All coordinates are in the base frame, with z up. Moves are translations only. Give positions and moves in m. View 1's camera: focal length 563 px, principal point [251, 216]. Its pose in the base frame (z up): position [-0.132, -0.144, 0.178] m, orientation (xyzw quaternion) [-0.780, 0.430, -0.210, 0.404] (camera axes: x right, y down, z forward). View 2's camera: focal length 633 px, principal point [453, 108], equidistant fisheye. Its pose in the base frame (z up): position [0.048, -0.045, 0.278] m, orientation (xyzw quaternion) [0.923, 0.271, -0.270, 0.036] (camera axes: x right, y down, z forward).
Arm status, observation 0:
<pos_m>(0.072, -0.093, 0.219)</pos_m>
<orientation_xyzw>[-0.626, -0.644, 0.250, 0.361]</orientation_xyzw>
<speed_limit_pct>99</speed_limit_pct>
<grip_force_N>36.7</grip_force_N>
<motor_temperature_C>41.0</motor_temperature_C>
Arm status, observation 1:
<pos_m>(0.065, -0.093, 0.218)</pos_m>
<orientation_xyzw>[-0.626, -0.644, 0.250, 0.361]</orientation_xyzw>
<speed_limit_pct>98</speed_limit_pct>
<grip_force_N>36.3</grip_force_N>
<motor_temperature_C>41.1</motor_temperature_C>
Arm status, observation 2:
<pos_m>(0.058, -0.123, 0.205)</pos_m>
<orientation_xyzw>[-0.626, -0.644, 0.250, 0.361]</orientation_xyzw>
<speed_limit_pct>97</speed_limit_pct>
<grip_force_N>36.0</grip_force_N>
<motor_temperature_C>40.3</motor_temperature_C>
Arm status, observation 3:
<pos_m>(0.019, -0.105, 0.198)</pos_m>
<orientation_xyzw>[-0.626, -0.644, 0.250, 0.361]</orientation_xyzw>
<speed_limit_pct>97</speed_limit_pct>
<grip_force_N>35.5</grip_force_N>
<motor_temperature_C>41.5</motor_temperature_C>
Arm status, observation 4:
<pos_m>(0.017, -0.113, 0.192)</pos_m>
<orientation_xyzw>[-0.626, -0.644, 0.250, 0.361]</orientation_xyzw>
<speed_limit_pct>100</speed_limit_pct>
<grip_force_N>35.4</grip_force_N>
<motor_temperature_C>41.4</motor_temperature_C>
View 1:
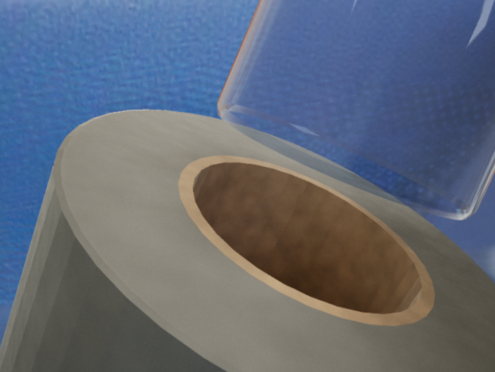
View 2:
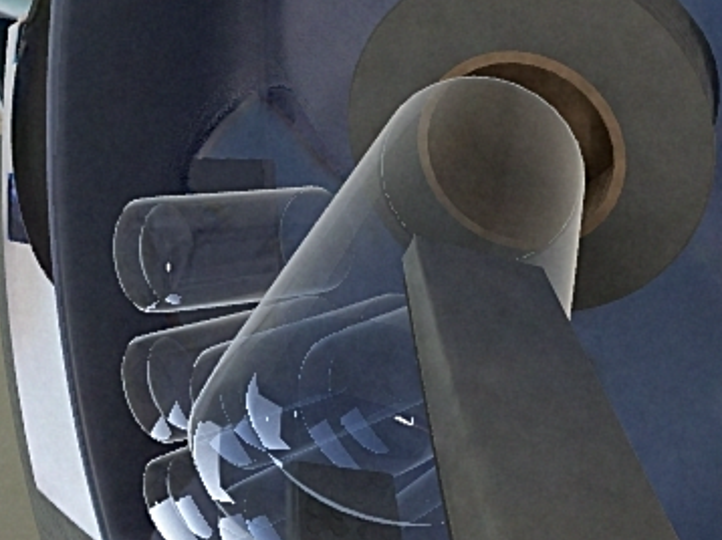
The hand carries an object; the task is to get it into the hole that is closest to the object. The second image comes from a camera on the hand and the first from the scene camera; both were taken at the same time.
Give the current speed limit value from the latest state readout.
100%
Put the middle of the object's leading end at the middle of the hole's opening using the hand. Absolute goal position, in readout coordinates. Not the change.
(0.016, -0.106, 0.171)
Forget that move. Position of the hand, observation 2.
(0.058, -0.123, 0.205)
